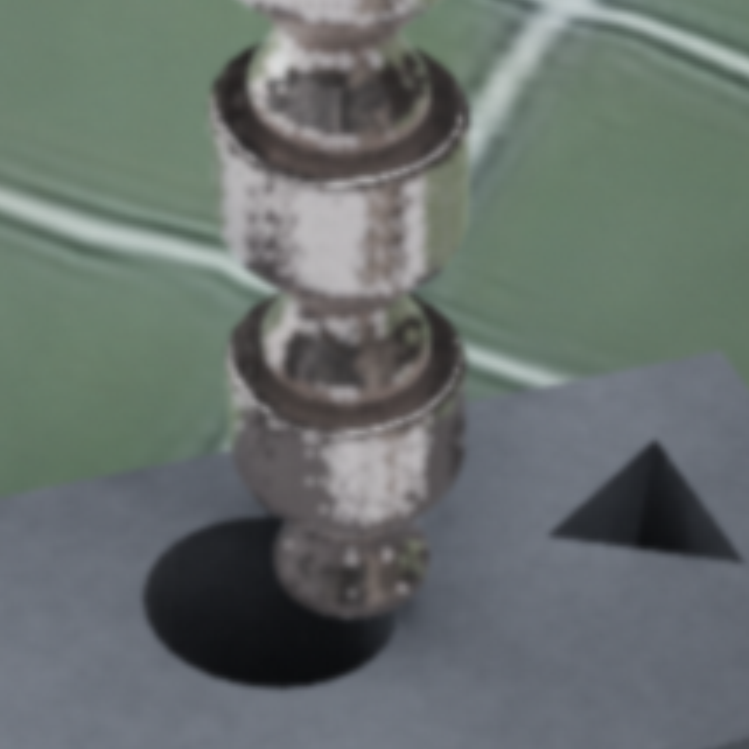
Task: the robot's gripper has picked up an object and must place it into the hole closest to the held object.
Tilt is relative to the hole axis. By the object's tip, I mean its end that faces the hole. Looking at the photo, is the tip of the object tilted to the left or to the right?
To the right.
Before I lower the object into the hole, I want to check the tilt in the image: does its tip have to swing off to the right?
No
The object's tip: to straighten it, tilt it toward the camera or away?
Toward, by 3°.
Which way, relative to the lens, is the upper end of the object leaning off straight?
Toward the lens
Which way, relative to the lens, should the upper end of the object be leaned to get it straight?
Away from the lens
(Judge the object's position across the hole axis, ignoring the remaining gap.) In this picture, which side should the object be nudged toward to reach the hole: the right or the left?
It should be nudged toward the left.
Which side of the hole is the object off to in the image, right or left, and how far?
Right, 3.9 mm
